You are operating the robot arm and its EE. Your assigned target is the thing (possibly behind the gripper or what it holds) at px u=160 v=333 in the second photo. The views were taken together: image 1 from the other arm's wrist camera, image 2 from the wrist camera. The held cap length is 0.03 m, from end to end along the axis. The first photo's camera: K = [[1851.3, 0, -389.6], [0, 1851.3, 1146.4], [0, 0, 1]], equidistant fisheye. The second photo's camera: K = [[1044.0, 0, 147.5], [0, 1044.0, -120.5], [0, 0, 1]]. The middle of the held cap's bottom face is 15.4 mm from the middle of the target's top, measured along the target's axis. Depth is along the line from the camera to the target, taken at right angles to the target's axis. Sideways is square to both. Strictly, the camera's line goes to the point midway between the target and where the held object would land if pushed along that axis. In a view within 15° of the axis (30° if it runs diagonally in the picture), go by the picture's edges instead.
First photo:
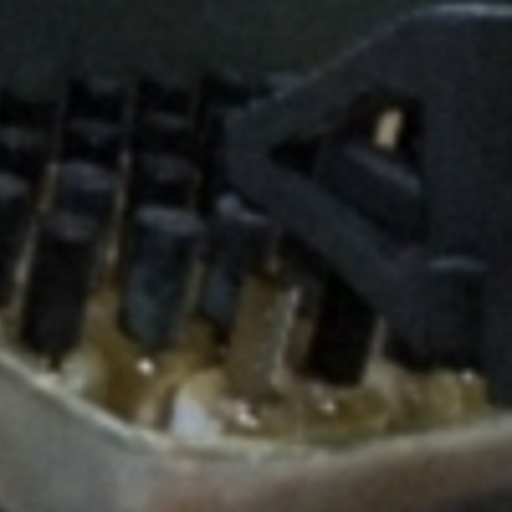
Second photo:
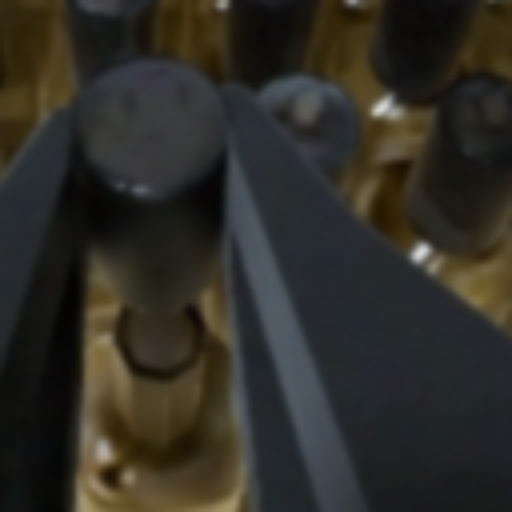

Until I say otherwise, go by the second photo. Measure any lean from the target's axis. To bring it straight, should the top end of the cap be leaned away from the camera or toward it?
Lean it 2 degrees away from the camera.
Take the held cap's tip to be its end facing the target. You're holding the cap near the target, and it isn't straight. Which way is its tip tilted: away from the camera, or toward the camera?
away
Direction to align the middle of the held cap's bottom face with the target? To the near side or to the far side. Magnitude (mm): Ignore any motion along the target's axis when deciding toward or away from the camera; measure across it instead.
Near side, 4 mm
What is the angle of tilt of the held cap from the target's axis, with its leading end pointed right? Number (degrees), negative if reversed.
2
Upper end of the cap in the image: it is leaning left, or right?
left
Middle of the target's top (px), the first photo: (272, 279)
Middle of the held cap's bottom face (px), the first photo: (271, 208)
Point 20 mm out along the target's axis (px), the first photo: (291, 197)
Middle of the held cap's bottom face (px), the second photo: (157, 245)
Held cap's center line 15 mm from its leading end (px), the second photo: (154, 188)
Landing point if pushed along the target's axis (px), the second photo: (157, 298)
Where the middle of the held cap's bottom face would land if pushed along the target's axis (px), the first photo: (257, 271)
